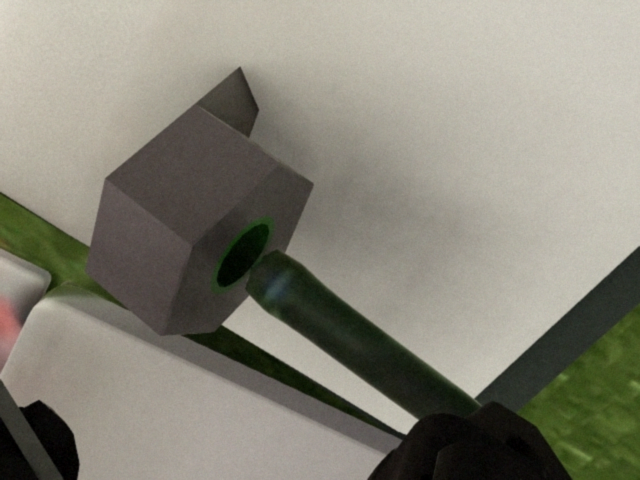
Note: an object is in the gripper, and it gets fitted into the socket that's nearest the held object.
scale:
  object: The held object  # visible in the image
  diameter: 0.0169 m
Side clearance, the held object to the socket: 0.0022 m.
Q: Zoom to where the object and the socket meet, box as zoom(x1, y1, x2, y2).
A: zoom(220, 160, 460, 400)
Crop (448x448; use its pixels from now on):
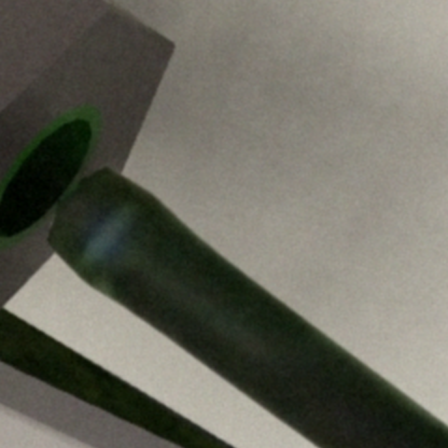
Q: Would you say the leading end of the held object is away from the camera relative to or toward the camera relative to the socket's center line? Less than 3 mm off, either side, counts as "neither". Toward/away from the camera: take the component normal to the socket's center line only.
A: Away
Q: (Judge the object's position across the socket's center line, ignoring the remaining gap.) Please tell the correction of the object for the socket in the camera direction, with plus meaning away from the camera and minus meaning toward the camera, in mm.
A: -7.9 mm
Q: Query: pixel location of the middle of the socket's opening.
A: (44,178)
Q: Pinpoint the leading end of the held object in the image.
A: (70,201)
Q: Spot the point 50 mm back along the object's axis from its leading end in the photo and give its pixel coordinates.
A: (331,398)
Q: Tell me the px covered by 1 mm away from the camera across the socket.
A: 2.4
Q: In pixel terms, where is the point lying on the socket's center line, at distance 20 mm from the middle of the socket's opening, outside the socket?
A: (146,256)
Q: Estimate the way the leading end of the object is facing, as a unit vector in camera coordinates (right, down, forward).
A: [-0.78, -0.56, 0.27]
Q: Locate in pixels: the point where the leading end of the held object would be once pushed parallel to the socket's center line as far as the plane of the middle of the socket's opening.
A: (57,190)
